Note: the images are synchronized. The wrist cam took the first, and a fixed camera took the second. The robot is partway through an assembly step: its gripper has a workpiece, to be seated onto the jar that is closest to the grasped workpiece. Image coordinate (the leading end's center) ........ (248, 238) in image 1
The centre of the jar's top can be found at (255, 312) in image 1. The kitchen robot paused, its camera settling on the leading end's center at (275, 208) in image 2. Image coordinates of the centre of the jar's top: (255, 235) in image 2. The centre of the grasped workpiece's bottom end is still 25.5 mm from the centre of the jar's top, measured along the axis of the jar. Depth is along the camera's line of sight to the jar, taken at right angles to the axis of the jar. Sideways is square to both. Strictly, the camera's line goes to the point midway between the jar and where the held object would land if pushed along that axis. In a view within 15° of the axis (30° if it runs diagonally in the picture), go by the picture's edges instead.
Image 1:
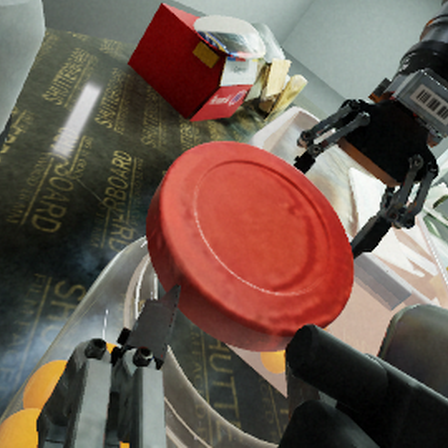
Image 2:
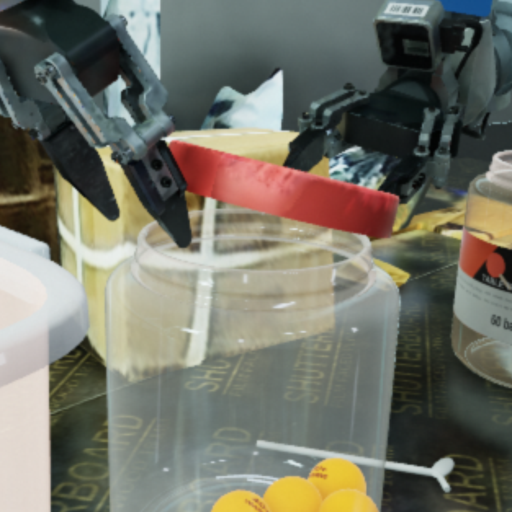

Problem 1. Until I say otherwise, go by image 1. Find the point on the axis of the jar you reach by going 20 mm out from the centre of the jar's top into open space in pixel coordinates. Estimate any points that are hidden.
(275, 292)

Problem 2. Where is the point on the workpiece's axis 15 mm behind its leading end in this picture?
(260, 225)

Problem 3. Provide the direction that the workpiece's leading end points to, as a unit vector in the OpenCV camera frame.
[-0.46, 0.67, 0.58]

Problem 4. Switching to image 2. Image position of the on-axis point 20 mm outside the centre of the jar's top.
(256, 203)

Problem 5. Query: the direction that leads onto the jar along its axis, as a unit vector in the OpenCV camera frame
[-0.04, 0.95, 0.31]

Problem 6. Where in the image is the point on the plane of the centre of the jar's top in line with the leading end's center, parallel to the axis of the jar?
(273, 252)

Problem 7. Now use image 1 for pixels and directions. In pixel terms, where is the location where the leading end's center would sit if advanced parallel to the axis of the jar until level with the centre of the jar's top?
(226, 264)

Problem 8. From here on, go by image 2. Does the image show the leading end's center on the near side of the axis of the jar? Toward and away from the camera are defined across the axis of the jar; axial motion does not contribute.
Yes

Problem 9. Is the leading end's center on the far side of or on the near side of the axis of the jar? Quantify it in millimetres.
33.1 mm to the near side

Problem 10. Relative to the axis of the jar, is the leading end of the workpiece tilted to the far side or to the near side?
Near side

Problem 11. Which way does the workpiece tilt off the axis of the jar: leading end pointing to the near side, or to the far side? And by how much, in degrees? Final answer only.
11 degrees to the near side

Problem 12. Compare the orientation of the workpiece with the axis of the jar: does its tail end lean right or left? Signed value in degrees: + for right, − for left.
12

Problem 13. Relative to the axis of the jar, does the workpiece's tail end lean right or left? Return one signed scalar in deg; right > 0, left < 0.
12

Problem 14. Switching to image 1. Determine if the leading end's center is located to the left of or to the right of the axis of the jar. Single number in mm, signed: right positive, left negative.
-33.1

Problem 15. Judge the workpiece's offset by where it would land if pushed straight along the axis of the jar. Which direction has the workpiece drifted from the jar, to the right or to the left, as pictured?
It has drifted to the left.
